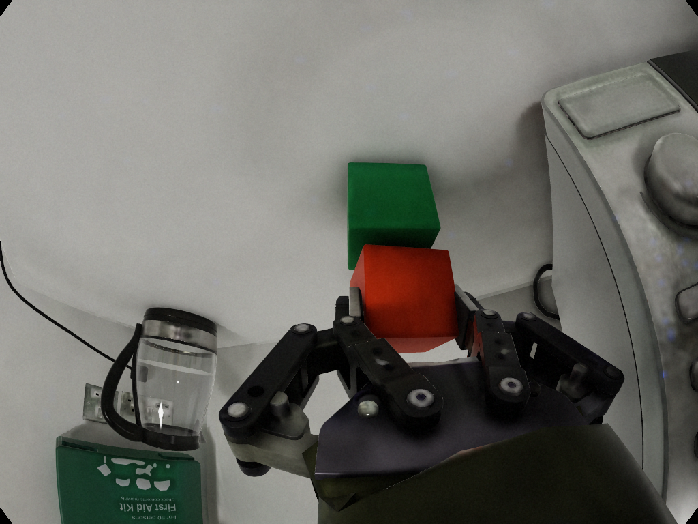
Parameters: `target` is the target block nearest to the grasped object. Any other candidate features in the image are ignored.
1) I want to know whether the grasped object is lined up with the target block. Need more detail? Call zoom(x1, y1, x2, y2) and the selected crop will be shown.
zoom(290, 200, 460, 370)
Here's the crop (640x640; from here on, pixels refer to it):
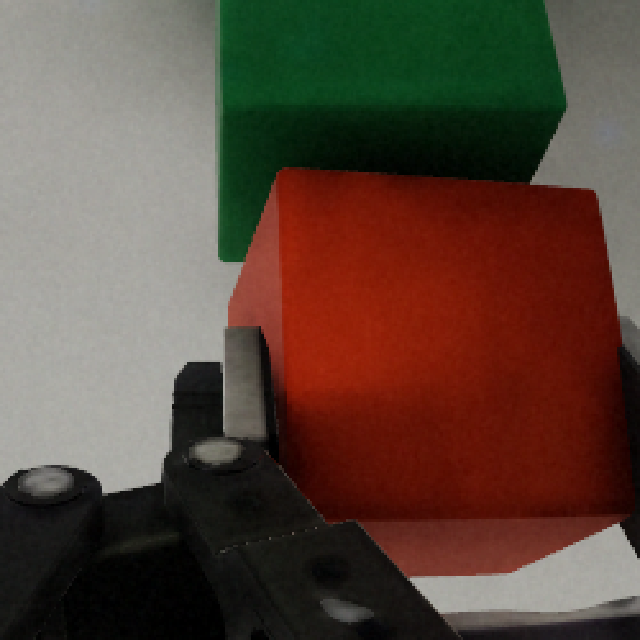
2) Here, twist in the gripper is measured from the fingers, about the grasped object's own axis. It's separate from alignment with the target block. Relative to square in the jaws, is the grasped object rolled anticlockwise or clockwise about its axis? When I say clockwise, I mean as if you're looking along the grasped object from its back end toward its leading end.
Clockwise
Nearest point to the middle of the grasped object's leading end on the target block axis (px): (379, 221)
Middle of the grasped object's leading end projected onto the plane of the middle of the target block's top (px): (396, 223)
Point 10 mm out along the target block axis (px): (382, 252)
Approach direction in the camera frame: [-0.01, -0.89, 0.46]
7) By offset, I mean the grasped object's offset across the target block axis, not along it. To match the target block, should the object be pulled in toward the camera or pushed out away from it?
Pulled in
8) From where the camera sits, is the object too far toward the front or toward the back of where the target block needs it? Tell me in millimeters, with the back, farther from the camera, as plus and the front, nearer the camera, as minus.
+10 mm
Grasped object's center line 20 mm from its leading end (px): (408, 365)
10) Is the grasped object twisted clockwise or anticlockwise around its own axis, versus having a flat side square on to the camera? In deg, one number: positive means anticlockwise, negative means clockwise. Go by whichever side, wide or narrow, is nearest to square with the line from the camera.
-19
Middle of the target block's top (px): (377, 195)
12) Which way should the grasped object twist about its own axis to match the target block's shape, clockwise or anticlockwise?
Anticlockwise
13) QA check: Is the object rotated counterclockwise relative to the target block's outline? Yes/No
No
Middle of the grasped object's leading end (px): (398, 248)
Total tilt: 1°
